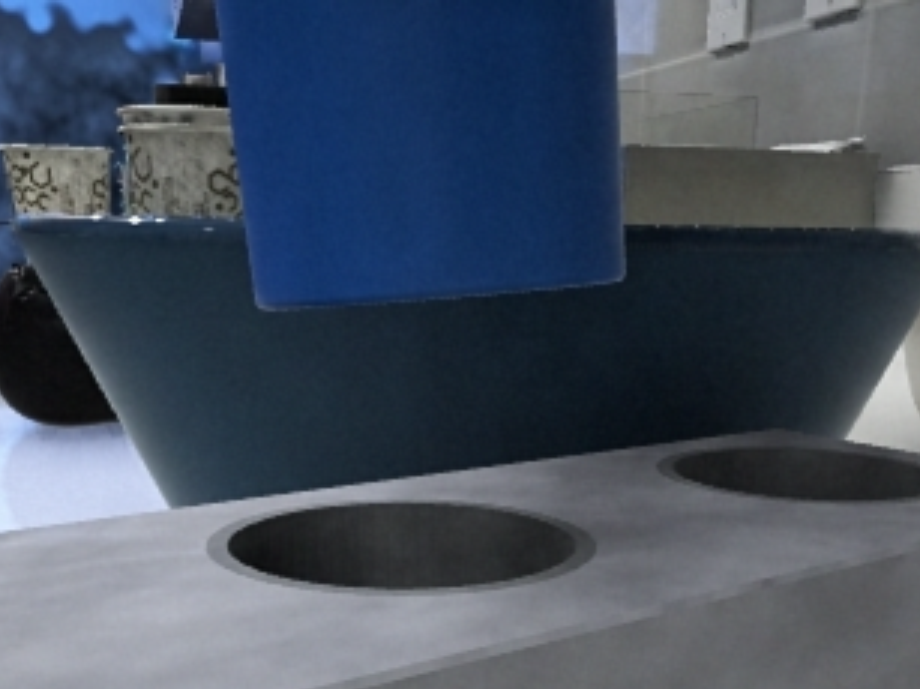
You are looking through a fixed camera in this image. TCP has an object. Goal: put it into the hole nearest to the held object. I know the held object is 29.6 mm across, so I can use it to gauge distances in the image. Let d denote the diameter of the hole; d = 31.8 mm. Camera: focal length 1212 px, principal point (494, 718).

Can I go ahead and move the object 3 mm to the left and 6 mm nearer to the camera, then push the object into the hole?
No. That move goes the wrong way. Tilt the object's tail end 5 degrees to the right and 2 degrees nearer to the camera, pivoting on its bottom. Move the object 3 mm to the left and 6 mm further from the camera. Then slide it straight in.
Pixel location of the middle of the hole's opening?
(403, 540)
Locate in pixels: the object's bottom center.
(441, 295)
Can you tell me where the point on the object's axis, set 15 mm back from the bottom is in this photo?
(423, 88)
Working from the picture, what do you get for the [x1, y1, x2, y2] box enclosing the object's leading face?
[256, 280, 625, 310]
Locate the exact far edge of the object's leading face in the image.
(439, 292)
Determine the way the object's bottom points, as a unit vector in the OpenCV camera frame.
[0.08, 0.93, 0.35]
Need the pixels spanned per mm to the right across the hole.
10.9
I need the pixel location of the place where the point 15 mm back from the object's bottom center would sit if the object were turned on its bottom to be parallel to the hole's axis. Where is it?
(441, 87)
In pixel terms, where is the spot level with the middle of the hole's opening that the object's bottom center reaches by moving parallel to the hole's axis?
(441, 557)
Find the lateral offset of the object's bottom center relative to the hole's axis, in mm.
7
